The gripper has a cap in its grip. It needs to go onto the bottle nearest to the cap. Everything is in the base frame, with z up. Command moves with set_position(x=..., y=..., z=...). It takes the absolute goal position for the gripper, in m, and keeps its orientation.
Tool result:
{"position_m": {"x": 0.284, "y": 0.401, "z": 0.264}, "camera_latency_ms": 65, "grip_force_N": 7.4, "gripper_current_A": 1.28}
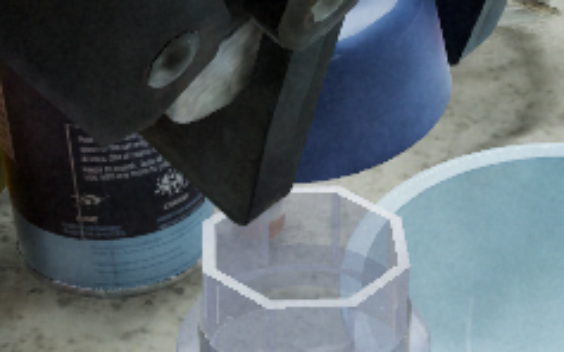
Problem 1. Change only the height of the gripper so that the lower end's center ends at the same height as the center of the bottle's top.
set_position(x=0.284, y=0.401, z=0.250)
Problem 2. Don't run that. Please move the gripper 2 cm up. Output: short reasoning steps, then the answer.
Now at {"x": 0.284, "y": 0.401, "z": 0.264}
Move by {"x": 0.000, "y": 0.000, "z": 0.020}
x: 0.284 + 0.000 = 0.284
y: 0.401 + 0.000 = 0.401
z: 0.264 + 0.020 = 0.284
Final answer: set_position(x=0.284, y=0.401, z=0.284)
